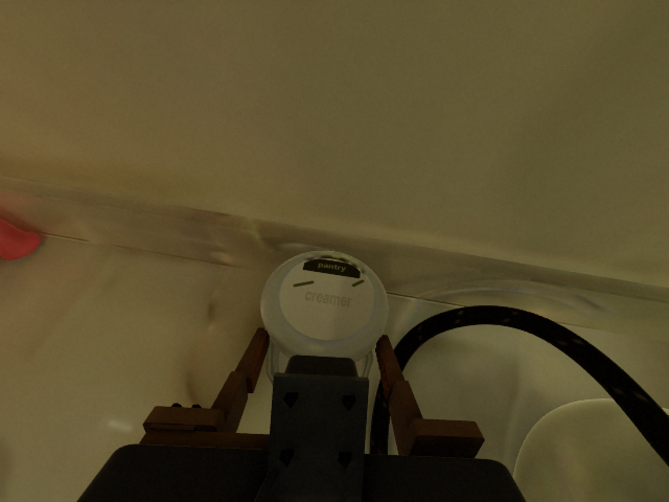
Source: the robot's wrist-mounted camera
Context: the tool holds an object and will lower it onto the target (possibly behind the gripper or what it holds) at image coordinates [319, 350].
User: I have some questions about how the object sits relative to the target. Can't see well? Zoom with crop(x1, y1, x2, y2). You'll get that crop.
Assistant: crop(160, 202, 460, 502)
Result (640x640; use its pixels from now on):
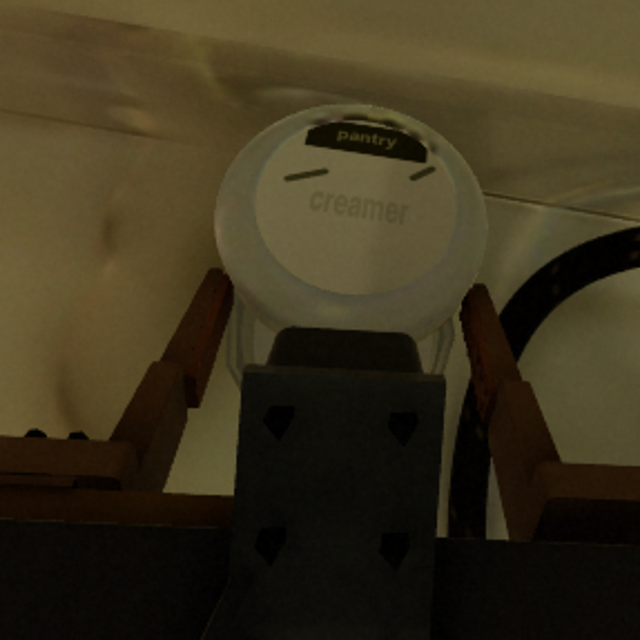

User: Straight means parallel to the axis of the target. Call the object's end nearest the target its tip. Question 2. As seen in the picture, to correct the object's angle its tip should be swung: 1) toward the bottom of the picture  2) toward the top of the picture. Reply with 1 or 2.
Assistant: 2

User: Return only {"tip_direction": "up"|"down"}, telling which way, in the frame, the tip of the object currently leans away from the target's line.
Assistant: {"tip_direction": "down"}

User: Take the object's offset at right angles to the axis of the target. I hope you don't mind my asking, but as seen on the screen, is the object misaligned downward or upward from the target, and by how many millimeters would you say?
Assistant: Upward, 28.0 mm

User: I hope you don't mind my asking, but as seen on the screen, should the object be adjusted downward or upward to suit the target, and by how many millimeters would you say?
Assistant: Downward, 28.0 mm
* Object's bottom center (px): (353, 223)
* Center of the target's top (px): (340, 317)
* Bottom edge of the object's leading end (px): (351, 361)
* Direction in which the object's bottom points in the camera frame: [-0.07, 0.67, 0.74]
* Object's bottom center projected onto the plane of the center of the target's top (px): (352, 238)
